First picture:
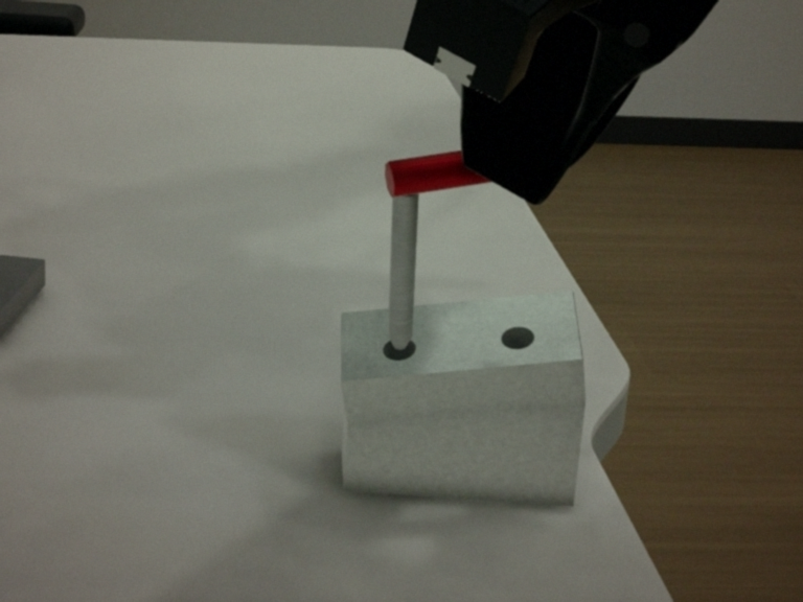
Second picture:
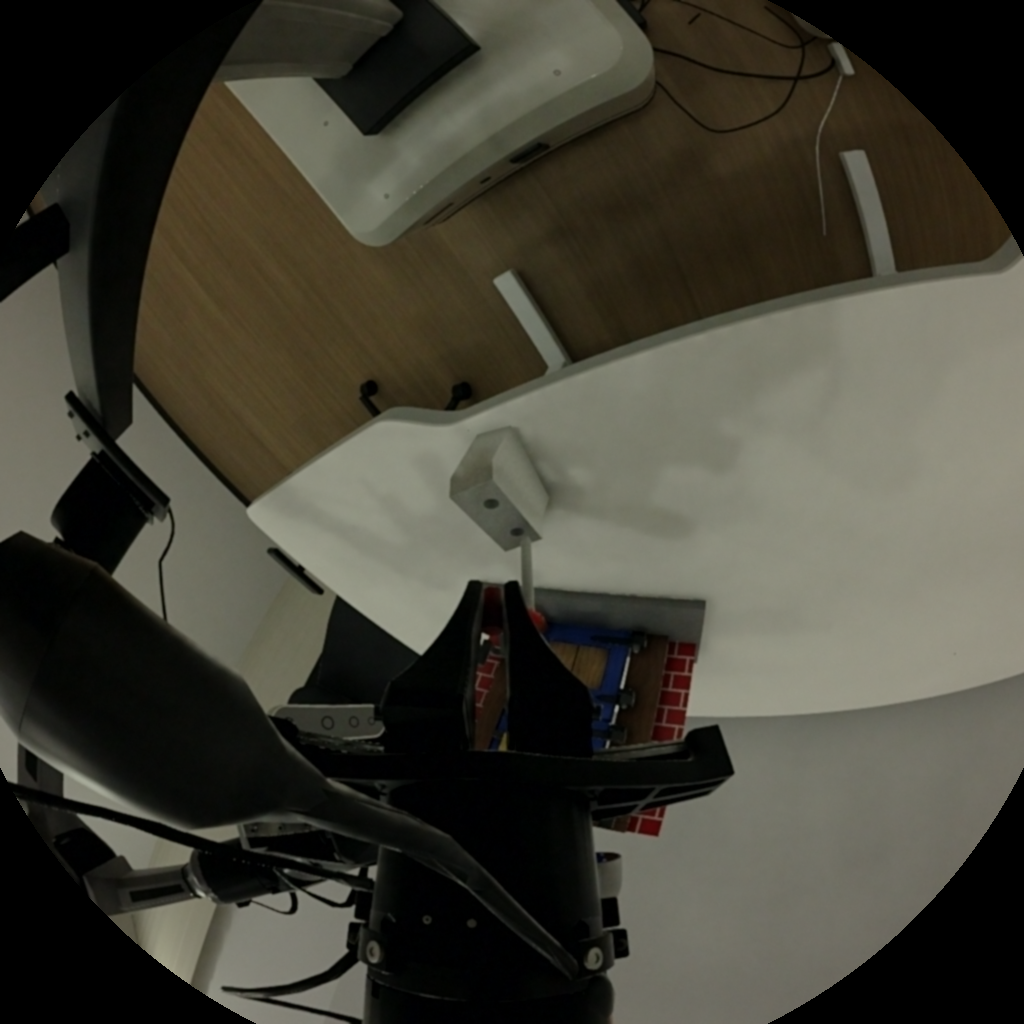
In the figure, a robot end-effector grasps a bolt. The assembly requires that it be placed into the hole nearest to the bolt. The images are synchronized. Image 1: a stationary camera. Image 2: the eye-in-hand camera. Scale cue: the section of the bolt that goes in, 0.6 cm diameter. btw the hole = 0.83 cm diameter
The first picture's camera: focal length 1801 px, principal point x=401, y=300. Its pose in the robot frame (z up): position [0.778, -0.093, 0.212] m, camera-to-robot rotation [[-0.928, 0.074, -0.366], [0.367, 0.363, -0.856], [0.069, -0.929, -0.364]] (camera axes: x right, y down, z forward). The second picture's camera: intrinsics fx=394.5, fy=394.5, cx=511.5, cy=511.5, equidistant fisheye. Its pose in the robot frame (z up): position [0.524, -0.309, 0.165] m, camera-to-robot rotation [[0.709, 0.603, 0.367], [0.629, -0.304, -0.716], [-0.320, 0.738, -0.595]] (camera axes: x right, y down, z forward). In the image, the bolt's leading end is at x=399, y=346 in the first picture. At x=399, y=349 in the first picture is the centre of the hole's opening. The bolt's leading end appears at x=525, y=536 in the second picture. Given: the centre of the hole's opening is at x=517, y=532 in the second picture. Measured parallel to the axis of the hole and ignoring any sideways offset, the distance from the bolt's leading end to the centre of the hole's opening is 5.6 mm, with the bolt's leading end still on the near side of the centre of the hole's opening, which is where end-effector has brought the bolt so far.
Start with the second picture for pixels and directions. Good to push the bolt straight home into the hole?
No. Tilt the bolt's rear end 2.9 deg to the right and 7.2 deg away from the viewer, pivoting on its leading end. Move the bolt 4.5 mm to the left and 2.6 mm away from the viewer. Then guide it straight in.
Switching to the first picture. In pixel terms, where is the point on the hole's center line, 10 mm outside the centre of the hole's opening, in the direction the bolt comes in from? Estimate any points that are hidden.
x=395, y=319
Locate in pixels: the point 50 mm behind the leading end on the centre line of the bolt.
x=406, y=184
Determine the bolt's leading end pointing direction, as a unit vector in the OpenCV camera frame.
[-0.03, 0.75, 0.66]
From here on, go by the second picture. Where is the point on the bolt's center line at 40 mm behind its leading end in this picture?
x=527, y=596
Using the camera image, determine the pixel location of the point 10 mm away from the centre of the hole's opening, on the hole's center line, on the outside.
x=518, y=546
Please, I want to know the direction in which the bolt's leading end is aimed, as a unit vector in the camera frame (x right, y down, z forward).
[0.00, -0.70, 0.72]
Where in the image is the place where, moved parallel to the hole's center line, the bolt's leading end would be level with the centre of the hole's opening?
x=524, y=528
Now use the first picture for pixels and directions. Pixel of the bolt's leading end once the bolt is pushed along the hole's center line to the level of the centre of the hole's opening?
x=402, y=363
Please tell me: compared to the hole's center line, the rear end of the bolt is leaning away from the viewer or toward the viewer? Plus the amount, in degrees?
toward, 0.8 deg
